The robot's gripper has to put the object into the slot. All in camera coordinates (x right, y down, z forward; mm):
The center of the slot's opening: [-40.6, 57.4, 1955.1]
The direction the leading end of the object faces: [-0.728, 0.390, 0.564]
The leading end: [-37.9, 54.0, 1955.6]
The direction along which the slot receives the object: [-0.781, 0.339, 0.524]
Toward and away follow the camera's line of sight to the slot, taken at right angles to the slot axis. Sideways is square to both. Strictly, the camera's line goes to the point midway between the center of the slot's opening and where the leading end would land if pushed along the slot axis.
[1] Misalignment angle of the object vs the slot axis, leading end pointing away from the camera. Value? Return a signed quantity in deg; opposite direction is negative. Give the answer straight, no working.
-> 3
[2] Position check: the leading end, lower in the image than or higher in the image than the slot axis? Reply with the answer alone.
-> higher
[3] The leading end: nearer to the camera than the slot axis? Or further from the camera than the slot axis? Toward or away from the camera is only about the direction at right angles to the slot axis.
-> further
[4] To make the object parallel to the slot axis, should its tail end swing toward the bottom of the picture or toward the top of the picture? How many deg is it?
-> down, 4°
